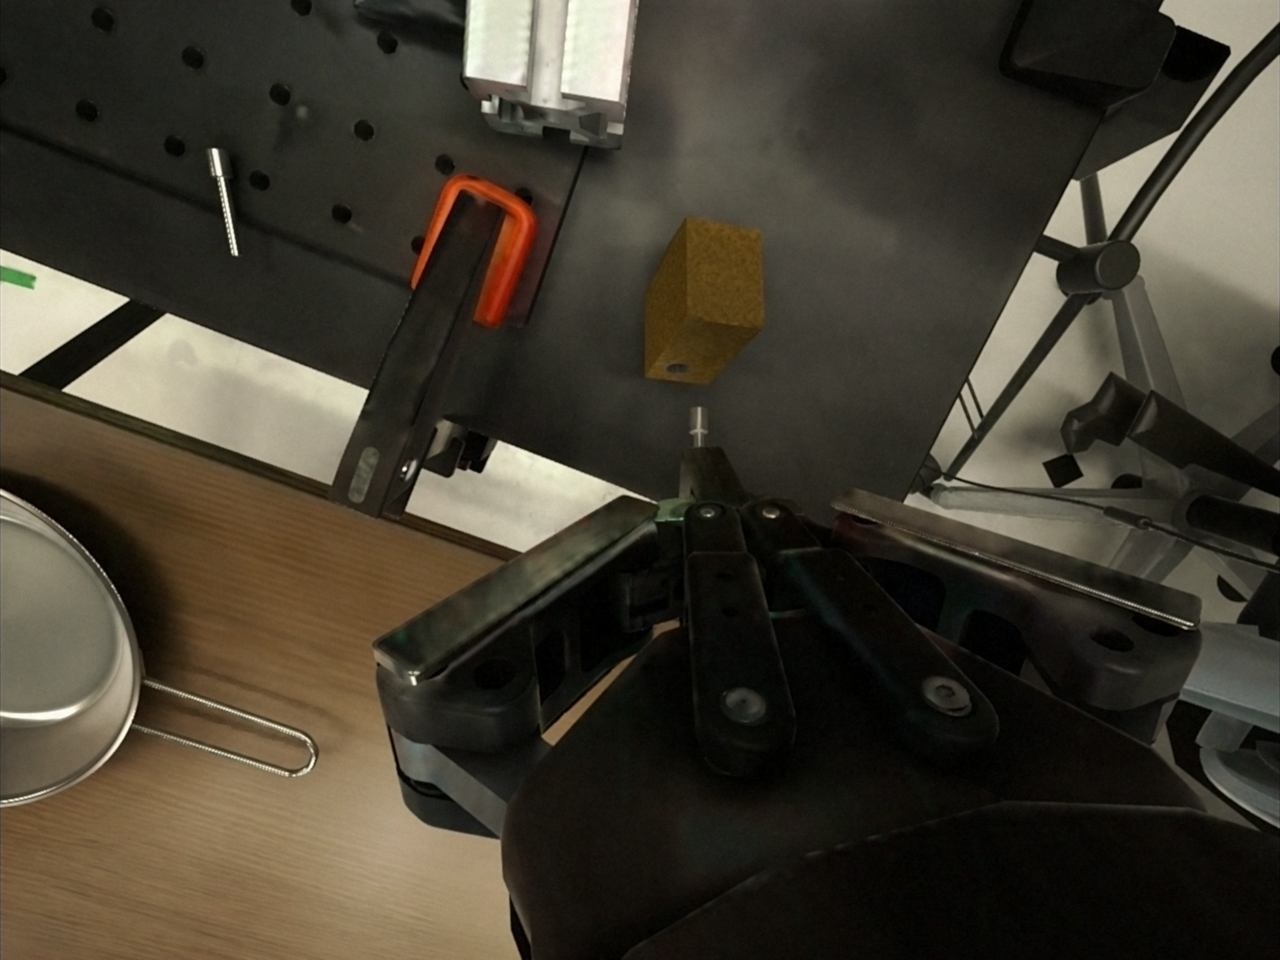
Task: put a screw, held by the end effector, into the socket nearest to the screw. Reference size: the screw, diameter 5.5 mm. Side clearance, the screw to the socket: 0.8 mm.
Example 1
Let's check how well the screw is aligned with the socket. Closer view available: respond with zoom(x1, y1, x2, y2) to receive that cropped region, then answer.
zoom(630, 310, 770, 450)
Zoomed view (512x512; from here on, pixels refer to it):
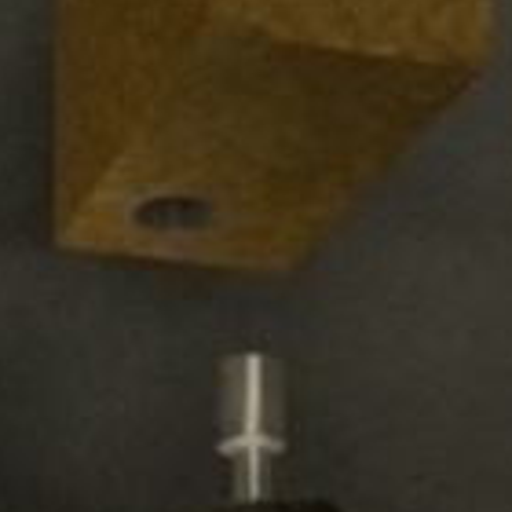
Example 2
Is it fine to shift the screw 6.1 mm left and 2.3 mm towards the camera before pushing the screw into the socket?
Yes. It's already straight, so go ahead.
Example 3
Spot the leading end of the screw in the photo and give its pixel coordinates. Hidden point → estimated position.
(249, 363)
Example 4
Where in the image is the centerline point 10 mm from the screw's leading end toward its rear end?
(251, 479)
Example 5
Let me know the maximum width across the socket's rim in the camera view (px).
86
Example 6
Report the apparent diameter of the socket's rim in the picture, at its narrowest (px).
35
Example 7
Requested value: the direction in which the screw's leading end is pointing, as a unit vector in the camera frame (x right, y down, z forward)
[0.00, -0.97, 0.22]
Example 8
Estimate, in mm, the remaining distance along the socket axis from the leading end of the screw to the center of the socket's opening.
12.5 mm
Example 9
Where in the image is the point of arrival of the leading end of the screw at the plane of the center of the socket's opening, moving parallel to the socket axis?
(247, 223)
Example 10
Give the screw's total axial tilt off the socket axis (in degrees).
1
